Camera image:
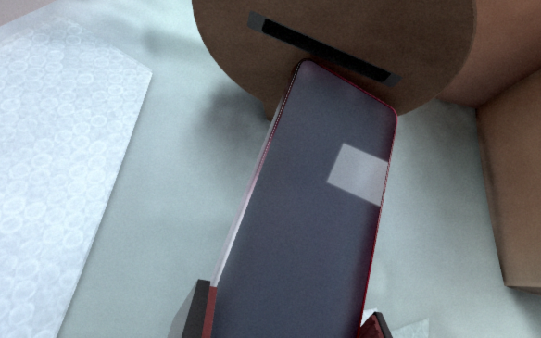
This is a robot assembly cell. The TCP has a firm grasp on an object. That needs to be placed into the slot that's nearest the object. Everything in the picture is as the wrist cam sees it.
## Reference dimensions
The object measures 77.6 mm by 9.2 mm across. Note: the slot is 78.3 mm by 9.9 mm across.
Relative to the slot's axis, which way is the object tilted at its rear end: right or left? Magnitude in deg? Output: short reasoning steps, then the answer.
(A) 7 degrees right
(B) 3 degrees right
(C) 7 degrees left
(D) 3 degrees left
Leading end at (351,86)
50 mm back along its center line: (331,161)
If it were straight, that would be at (343,158)
The difference has a component of 11.8 px left
At about 1.84 px/mm, that's 11.8 / 1.84 = 6.4 mm
Its rear end leans asin(6.4 / 50) = 7° that way, so its leading end points right
Answer: C
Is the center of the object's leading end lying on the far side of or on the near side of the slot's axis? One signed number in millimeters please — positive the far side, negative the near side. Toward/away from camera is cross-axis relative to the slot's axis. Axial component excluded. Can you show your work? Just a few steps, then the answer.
Leading end at (351,86), slot at (329,53)
Gap along the axis ≈ 3.8 mm
Pushed straight in, it lands at (352,82)
Its miss has a component of 25.2 px to the far side
Scale that way ≈ 1.16 px/mm
Offset = 25.2 / 1.16 = 21.7 mm
Answer: +21.7
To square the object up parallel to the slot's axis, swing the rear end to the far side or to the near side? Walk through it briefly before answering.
Leading end at (351,86)
50 mm back along its center line: (331,161)
If it were straight, that would be at (343,158)
The difference has a component of 6.7 px to the far side
At about 0.78 px/mm, that's 6.7 / 0.78 = 8.6 mm
Its rear end leans asin(8.6 / 50) = 10° that way, so its leading end points to the near side
Answer: Near side
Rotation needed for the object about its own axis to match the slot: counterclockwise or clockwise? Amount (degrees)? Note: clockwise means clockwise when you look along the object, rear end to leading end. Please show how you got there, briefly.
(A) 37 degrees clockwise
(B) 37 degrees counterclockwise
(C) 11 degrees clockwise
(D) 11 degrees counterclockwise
Across its leading end, its midline runs from (304,58) to (391,110)
Matched to the slot, that would run from (300,63) to (397,108)
So it's rolled about 11° clockwise
Answer: D
